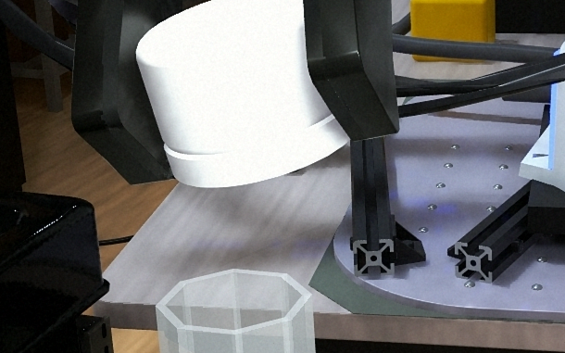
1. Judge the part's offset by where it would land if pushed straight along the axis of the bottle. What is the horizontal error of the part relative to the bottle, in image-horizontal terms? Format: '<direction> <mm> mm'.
right 6.8 mm
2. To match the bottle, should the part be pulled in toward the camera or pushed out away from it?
Pushed out
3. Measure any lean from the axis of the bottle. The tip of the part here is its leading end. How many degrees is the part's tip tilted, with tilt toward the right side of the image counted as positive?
13°
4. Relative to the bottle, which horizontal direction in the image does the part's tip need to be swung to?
Left
